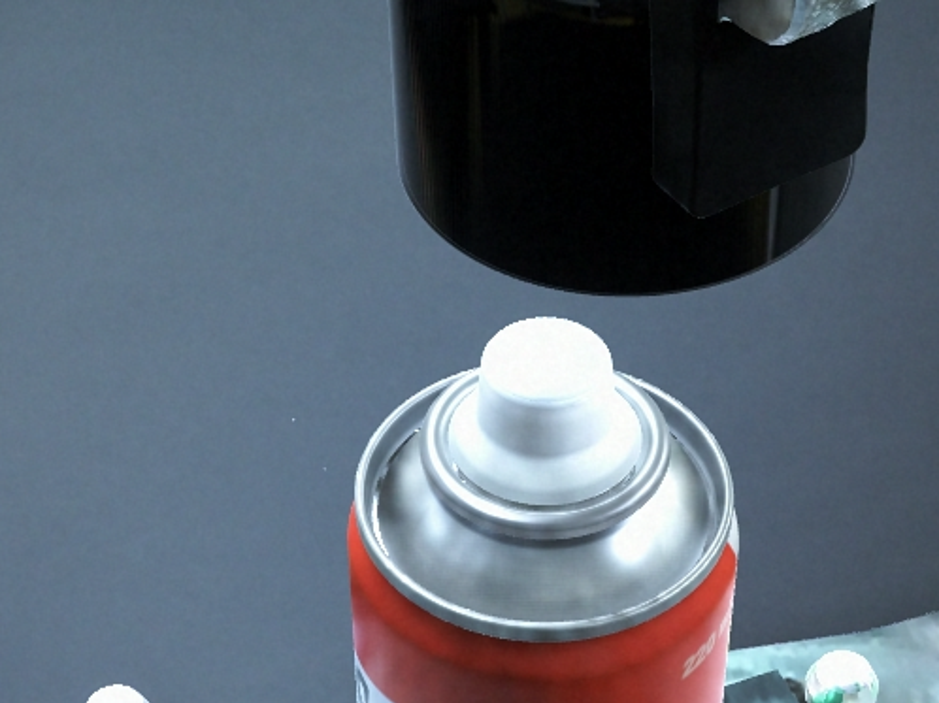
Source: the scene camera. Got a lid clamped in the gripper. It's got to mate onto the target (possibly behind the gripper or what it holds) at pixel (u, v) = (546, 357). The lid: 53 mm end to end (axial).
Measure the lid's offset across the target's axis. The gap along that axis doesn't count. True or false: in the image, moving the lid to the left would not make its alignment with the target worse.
True

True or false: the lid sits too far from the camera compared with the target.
False

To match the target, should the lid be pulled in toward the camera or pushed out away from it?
Pushed out

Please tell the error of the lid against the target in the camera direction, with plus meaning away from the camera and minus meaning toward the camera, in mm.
-0.8 mm
